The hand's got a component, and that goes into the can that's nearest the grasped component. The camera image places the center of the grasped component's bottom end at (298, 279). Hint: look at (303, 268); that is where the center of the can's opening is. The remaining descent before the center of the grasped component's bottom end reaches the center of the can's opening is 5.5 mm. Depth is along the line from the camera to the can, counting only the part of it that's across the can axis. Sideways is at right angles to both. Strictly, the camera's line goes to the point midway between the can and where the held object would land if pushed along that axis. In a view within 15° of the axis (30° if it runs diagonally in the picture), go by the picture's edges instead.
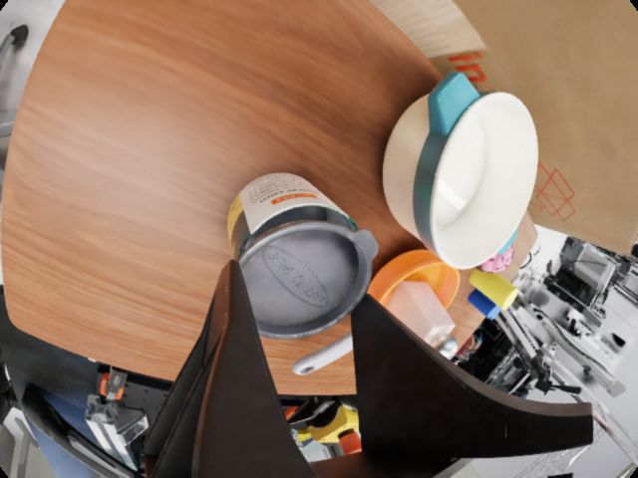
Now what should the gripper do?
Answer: Tilt the component's tail end 4 deg to the right and 2 deg nearer to the camera, pivoting on its leading end. Move the component 4.2 mm to the right. Then guide it straight in.

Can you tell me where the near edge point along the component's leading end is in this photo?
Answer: (270, 228)

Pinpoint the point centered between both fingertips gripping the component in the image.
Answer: (302, 282)

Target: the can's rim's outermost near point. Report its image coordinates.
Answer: (275, 215)

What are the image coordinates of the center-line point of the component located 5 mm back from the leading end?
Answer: (301, 286)

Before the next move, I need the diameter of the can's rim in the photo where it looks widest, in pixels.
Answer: 130 px

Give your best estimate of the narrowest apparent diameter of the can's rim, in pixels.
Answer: 103 px

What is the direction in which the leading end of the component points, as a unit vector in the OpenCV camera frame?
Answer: [-0.31, -0.51, 0.80]

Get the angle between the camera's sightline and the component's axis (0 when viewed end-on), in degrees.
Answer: 42 deg

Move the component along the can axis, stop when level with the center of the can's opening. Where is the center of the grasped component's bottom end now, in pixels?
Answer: (295, 272)

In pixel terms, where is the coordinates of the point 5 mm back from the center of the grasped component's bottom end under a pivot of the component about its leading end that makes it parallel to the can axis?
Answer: (302, 285)
